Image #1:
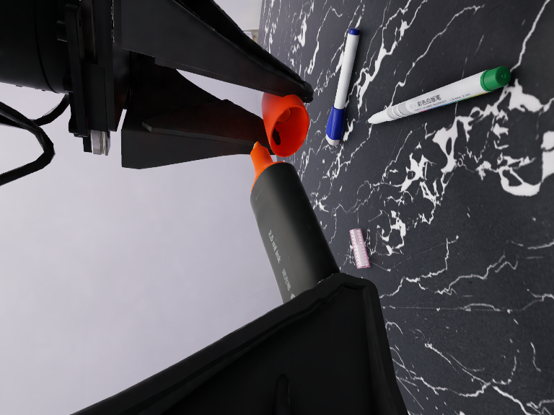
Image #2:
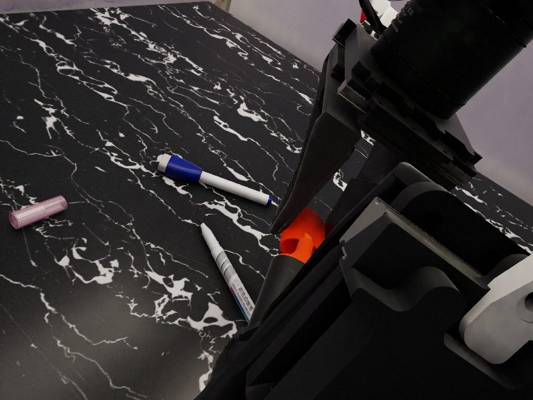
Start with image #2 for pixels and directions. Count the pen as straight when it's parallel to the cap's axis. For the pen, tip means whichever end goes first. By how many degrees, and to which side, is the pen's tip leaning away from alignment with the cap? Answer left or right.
8 degrees, right
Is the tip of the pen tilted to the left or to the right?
The tip is tilted to the right.
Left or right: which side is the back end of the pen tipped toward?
Left
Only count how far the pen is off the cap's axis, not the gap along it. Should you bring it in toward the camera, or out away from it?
Out away from it
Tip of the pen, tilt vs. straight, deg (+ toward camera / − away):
4°
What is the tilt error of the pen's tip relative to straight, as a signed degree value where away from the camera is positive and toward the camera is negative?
-4°
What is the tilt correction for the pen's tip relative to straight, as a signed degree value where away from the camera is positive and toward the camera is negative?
+4°
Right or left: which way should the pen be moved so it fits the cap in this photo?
left
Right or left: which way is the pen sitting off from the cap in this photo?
right
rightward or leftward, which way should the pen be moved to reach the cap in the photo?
leftward
